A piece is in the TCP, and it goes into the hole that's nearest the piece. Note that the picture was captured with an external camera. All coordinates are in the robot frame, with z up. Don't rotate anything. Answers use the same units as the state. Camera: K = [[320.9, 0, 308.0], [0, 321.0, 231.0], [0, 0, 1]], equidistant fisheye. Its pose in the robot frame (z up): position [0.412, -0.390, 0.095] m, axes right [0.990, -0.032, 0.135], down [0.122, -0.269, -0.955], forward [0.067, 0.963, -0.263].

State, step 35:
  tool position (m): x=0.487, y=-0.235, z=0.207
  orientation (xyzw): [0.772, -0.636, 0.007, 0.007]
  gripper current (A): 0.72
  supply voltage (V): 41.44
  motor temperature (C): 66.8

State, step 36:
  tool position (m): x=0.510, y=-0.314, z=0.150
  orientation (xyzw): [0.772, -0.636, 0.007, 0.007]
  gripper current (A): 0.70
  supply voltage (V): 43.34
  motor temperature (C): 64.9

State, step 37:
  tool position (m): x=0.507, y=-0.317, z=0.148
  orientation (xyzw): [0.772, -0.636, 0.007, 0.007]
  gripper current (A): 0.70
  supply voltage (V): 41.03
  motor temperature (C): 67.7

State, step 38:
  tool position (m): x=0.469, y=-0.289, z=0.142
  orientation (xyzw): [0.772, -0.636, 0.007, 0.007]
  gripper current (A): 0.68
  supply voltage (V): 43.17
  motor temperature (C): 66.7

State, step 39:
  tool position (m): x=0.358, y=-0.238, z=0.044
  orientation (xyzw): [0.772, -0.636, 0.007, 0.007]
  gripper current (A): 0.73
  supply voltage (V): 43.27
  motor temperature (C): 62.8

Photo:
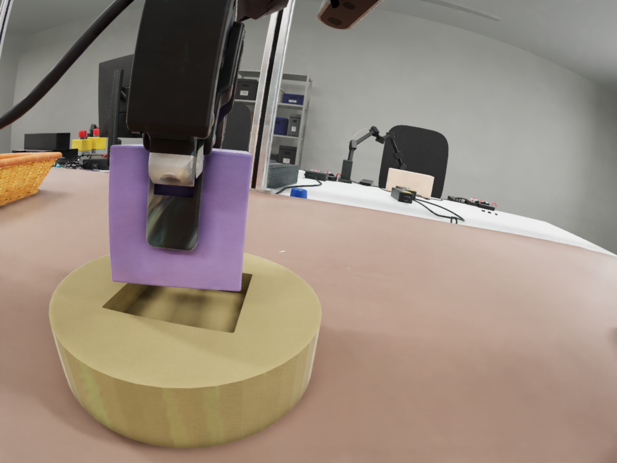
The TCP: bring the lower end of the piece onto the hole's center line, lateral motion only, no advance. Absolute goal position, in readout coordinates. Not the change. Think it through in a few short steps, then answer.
Now at x=0.358, y=-0.238, z=0.044
Move by x=0.002, y=-0.004, z=0.000
x: 0.358 + 0.002 = 0.360
y: -0.238 - 0.004 = -0.242
z: 0.044 + 0.000 = 0.044
Answer: x=0.360, y=-0.242, z=0.044
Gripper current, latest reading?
0.73 A
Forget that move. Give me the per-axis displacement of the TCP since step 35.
x=-0.129, y=-0.003, z=-0.163
